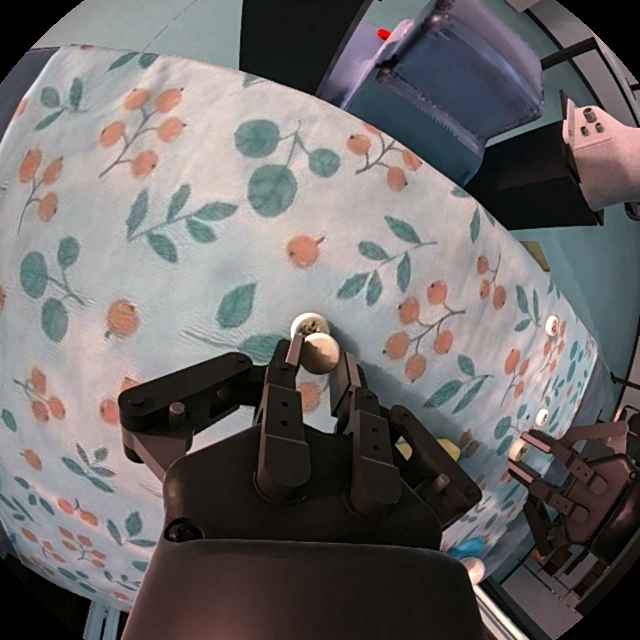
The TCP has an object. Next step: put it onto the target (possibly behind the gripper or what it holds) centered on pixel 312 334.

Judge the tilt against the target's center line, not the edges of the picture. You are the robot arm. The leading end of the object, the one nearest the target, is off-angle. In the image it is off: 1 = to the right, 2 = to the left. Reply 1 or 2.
1
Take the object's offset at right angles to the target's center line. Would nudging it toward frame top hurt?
No
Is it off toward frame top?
No
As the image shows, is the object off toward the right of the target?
Yes
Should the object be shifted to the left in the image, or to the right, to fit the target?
It should be shifted to the left.
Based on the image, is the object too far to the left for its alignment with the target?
No
